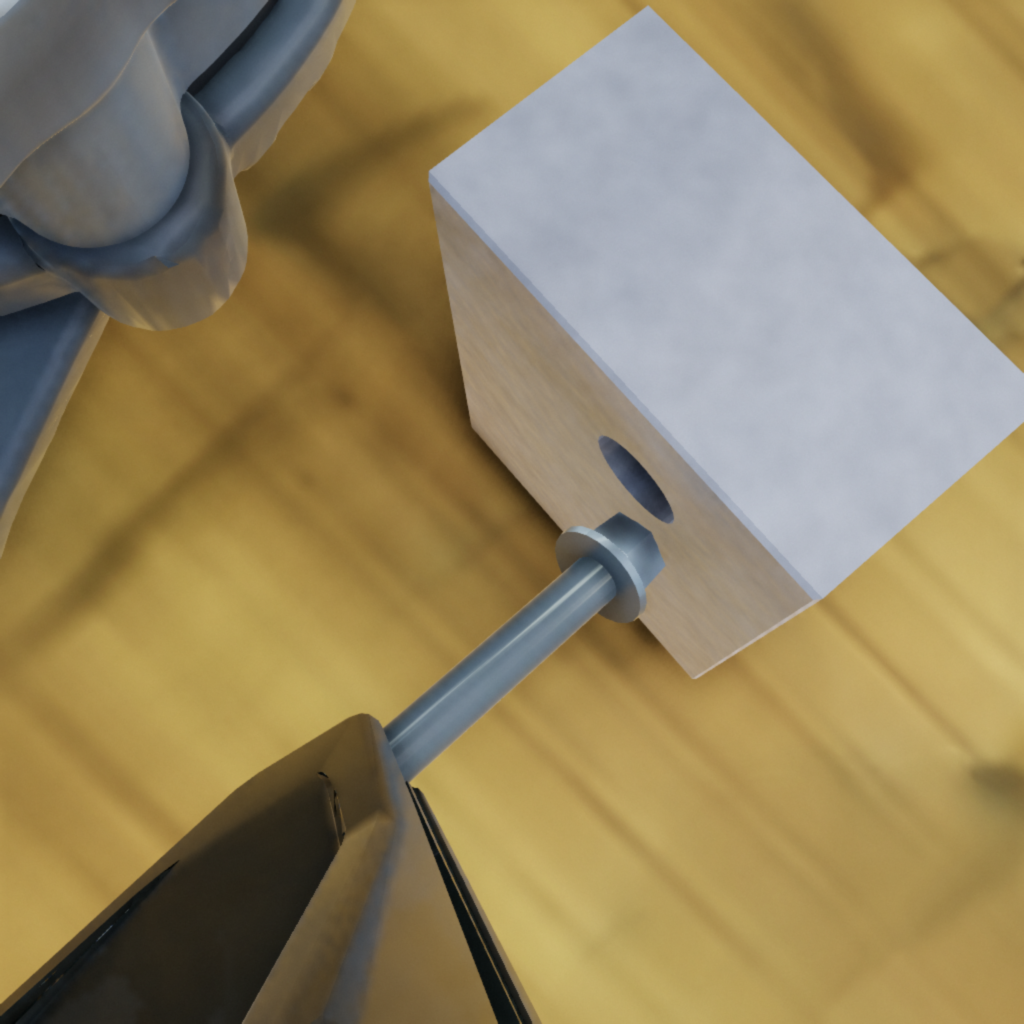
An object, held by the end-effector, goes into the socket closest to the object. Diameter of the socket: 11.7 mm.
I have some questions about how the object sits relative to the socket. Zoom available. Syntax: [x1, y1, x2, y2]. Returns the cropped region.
[300, 290, 820, 810]
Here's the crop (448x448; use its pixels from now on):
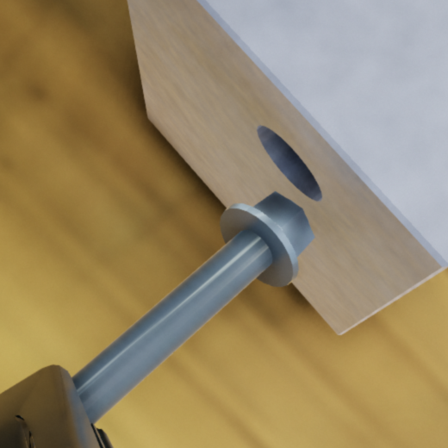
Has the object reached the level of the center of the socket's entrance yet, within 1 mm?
No
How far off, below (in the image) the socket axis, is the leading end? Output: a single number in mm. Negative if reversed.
5
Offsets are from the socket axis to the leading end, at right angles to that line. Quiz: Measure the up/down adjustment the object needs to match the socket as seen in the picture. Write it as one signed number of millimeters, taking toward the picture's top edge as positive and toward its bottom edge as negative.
+5 mm
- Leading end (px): (291, 216)
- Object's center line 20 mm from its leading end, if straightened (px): (151, 334)
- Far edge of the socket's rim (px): (281, 171)
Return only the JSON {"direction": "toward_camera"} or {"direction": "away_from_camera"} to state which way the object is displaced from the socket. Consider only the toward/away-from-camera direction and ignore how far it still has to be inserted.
{"direction": "toward_camera"}
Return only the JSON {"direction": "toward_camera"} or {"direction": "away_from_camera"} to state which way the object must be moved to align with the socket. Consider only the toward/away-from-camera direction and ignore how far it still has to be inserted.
{"direction": "away_from_camera"}
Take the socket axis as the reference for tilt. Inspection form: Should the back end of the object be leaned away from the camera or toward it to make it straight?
The back end should be leaned 19.9° away from the camera.
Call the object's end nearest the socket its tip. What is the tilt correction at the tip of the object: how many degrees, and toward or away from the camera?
19.9° toward the camera
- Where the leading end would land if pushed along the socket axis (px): (330, 183)
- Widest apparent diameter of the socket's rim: 98 px
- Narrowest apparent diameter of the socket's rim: 23 px
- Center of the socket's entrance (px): (289, 163)
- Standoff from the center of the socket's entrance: 6 mm
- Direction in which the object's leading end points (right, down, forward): [0.69, -0.55, 0.47]
